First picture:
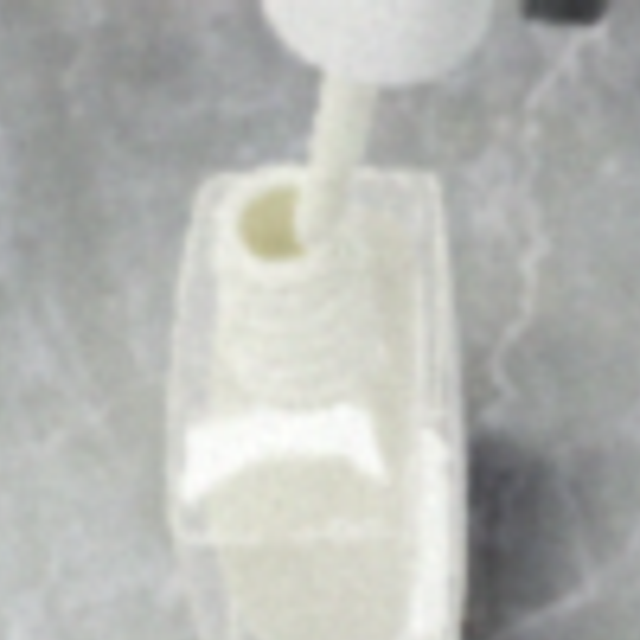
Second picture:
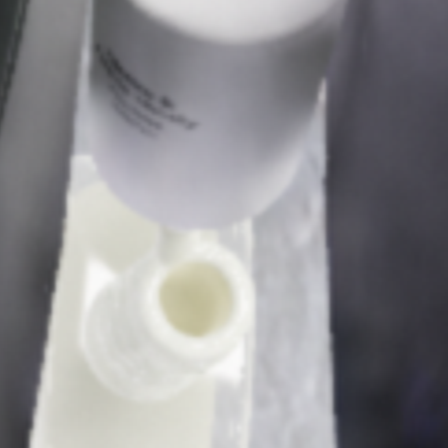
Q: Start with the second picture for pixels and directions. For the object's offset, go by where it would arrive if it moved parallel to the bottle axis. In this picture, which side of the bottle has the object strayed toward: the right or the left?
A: It has strayed toward the left.

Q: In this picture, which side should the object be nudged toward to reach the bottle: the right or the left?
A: It should be nudged toward the right.

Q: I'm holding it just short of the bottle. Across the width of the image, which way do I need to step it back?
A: To the right.

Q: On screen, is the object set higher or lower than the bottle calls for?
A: higher

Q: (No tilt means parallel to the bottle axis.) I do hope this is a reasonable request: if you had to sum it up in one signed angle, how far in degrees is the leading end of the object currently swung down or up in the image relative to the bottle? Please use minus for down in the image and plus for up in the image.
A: -1.7°

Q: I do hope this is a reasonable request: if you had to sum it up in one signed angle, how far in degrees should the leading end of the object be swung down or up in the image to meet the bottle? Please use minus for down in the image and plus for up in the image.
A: +1.7°

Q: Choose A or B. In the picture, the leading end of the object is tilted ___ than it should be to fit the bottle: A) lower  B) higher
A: A

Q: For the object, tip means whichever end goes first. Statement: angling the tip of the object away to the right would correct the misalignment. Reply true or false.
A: false
